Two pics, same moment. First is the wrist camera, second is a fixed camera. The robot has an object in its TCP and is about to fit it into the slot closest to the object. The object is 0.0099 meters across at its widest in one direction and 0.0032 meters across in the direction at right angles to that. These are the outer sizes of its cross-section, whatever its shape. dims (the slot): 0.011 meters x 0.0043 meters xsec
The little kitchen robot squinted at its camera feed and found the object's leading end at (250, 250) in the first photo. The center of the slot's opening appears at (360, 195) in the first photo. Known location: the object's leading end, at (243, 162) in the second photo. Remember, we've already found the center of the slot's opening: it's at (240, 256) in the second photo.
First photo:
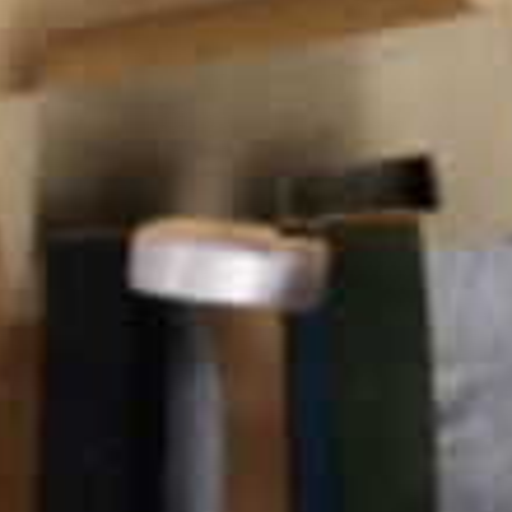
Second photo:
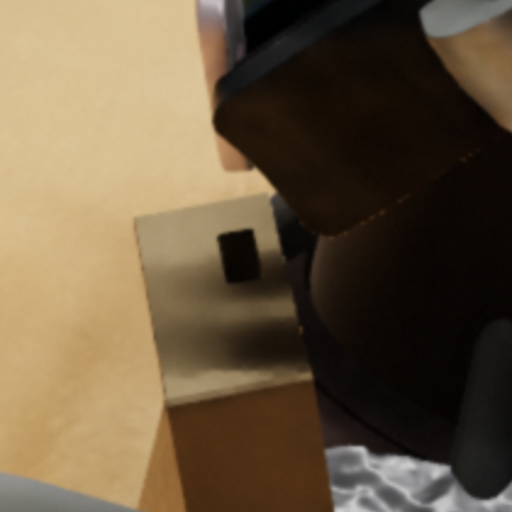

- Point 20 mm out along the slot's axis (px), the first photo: (359, 199)
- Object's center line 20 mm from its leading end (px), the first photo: (226, 267)
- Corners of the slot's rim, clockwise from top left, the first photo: (277, 179), (432, 151), (443, 211), (287, 240)
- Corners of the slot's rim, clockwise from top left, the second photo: (216, 234), (252, 227), (264, 278), (226, 285)
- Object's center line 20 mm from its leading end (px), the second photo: (218, 5)
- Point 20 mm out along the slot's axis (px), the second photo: (214, 106)
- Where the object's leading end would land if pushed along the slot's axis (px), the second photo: (264, 285)
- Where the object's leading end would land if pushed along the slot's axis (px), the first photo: (264, 241)
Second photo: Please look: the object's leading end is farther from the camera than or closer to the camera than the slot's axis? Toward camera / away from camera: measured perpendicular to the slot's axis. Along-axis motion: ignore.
Closer
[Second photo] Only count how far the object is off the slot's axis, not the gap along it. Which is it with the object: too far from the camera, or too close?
Too close to the camera, 7.0 mm.
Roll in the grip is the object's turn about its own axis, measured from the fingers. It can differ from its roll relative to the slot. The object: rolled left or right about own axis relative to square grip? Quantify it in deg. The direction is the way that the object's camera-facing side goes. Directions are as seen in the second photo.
Left, 10°
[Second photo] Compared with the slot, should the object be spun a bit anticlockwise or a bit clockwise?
anticlockwise
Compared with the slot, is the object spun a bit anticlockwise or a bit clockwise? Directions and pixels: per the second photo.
clockwise
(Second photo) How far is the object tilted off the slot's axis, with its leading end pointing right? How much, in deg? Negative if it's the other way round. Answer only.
0
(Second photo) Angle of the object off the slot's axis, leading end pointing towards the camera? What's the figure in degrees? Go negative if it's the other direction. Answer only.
0
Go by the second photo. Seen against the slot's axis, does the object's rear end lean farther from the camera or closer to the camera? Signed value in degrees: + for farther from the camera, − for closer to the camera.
0
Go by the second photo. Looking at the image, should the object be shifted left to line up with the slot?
Yes
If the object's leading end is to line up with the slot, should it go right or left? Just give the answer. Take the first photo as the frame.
Right
